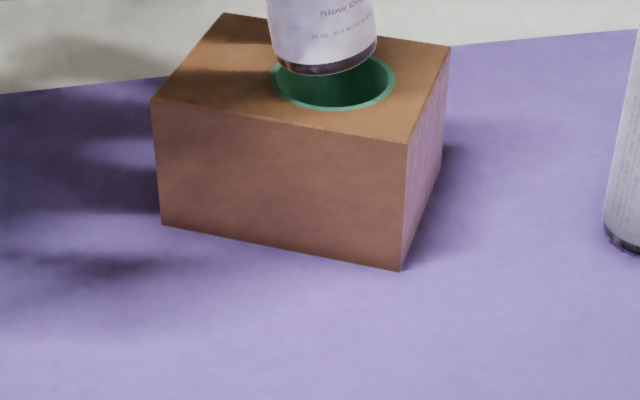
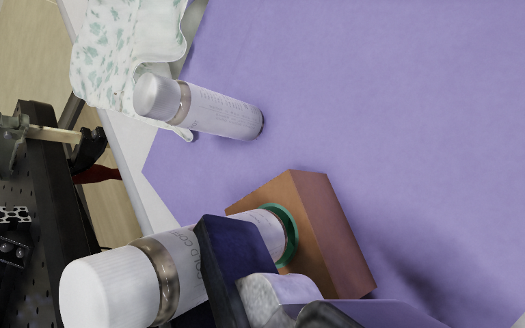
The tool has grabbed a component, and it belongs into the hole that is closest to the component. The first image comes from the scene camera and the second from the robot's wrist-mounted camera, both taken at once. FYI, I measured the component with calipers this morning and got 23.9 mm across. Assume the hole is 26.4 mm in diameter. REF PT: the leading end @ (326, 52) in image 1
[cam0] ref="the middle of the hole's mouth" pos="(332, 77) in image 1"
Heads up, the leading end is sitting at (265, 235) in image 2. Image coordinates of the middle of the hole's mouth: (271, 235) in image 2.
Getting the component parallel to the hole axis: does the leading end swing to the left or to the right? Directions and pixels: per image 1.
Left
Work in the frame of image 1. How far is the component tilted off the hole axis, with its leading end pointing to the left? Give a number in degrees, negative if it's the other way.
-8.7
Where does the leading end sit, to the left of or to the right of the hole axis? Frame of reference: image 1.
Left
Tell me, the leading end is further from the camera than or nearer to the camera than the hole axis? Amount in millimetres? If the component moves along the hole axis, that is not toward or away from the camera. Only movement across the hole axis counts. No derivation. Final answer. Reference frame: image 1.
Nearer, 3.0 mm
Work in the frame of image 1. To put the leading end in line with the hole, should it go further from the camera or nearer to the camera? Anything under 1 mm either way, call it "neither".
Further
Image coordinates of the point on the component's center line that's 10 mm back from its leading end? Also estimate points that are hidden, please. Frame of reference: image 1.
(320, 13)
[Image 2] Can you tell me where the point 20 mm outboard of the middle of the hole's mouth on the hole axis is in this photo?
(241, 239)
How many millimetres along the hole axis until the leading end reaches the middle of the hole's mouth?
8.4 mm
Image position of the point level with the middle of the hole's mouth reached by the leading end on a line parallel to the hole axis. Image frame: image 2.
(276, 233)
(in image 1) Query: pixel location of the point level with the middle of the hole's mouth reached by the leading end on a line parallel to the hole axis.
(326, 84)
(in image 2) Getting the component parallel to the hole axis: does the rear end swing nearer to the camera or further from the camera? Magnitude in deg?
Further, 4.8 degrees
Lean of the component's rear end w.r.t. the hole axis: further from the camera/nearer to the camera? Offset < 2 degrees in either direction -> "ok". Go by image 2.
Nearer
